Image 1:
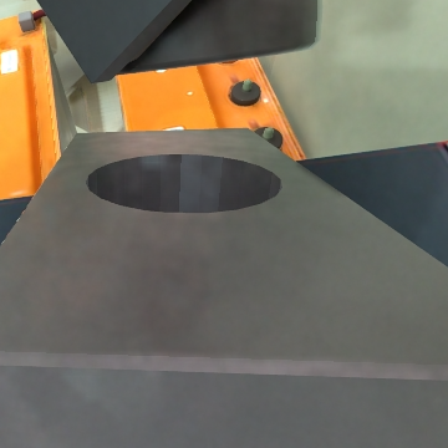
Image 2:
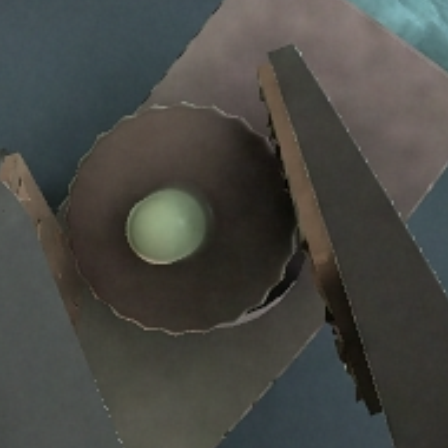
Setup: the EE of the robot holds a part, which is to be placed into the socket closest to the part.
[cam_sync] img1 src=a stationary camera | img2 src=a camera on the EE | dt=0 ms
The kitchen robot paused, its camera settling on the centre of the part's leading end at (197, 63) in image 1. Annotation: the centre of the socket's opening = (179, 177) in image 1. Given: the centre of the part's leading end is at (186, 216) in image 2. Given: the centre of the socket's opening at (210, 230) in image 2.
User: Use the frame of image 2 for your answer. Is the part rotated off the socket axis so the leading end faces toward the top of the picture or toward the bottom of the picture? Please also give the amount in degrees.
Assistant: Up, 4°
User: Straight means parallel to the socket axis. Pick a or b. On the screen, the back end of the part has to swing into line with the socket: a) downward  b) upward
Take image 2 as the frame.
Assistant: b
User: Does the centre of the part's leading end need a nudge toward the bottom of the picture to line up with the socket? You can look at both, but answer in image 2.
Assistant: Yes
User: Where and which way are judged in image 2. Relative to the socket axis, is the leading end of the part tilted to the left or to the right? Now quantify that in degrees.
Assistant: Left, 2°
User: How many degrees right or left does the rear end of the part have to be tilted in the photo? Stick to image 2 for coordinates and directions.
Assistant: 2° left.
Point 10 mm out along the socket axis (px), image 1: (181, 125)
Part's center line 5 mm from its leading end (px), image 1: (196, 30)
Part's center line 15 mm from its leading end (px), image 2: (169, 224)
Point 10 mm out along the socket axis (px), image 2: (200, 232)
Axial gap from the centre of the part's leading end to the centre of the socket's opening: 20.8 mm
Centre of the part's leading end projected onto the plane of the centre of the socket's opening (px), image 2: (208, 215)
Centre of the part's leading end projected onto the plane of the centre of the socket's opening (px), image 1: (191, 180)
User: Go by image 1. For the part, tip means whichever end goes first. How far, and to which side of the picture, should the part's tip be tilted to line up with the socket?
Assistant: 5° to the left
